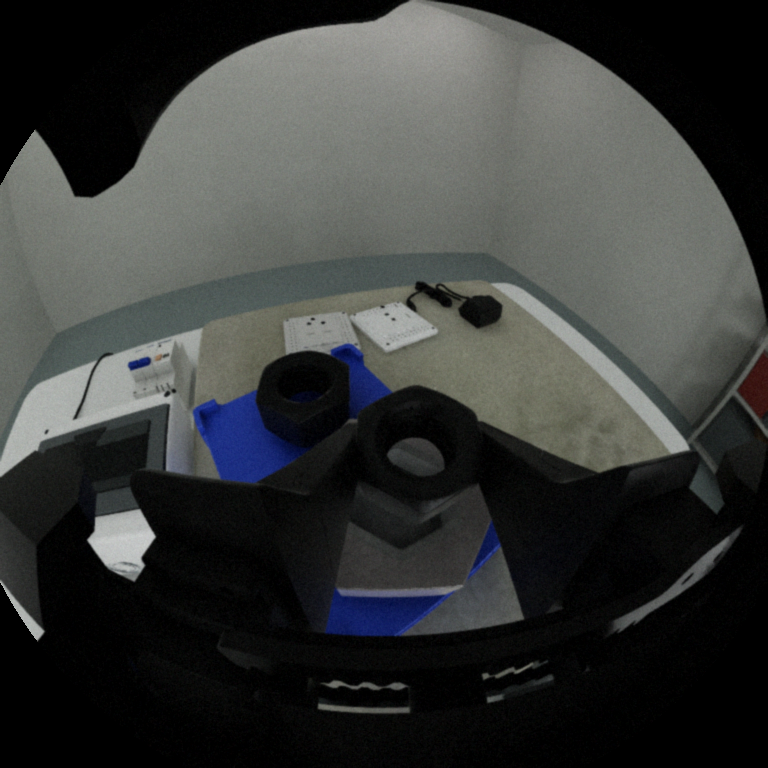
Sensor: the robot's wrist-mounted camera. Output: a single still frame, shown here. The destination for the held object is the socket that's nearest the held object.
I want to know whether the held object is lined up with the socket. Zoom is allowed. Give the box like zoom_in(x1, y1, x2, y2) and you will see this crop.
zoom_in(300, 380, 500, 580)
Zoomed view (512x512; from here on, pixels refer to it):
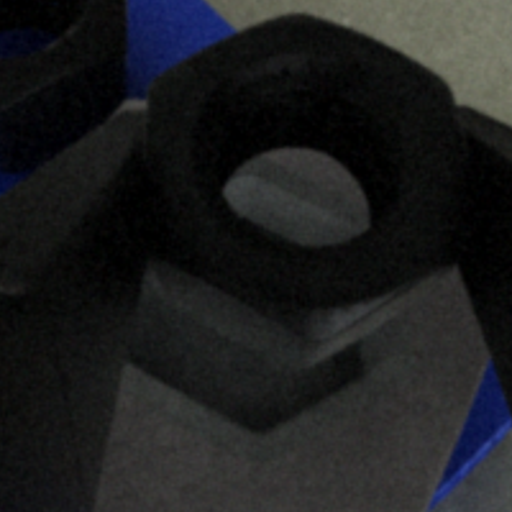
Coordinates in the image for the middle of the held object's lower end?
(291, 224)
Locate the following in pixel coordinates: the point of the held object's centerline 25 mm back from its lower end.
(309, 159)
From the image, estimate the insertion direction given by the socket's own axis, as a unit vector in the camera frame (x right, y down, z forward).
[-0.07, 0.71, 0.70]
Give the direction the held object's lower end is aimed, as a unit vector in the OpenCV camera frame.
[0.00, 0.58, 0.81]
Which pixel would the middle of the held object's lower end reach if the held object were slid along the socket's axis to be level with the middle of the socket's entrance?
(274, 276)
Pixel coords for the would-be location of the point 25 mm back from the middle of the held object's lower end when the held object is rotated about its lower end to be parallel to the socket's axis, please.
(320, 129)
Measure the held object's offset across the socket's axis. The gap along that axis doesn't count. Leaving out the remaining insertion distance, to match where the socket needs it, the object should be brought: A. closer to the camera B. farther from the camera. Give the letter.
A
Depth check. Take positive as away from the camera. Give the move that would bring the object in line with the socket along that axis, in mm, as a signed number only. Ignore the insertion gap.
-4.4
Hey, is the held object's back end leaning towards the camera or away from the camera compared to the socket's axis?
towards
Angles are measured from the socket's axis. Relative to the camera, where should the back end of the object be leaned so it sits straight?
Away from the camera
